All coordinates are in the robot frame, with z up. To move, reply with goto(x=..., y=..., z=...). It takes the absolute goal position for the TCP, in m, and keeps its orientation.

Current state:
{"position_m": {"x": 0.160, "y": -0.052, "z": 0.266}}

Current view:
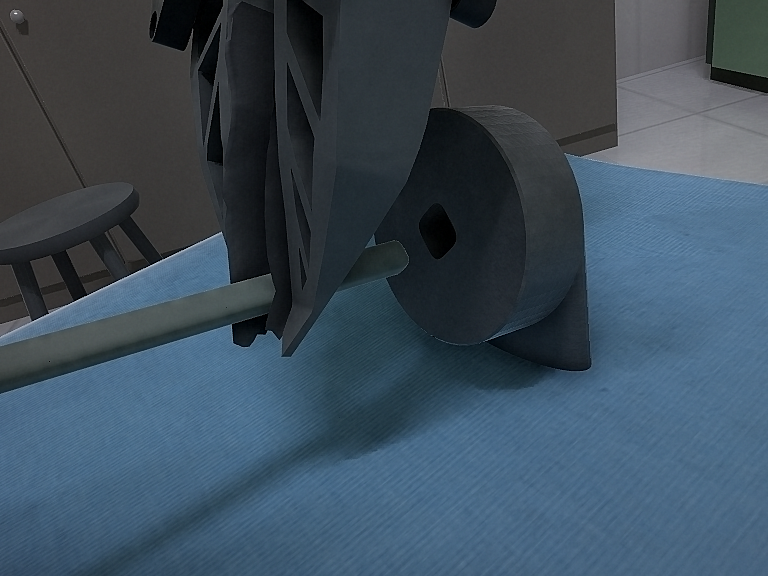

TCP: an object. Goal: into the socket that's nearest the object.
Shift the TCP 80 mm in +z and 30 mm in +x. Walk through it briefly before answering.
Now at {"x": 0.160, "y": -0.052, "z": 0.266}
Move by {"x": 0.030, "y": 0.000, "z": 0.080}
x: 0.160 + 0.030 = 0.190
y: -0.052 + 0.000 = -0.052
z: 0.266 + 0.080 = 0.346
=> goto(x=0.190, y=-0.052, z=0.346)
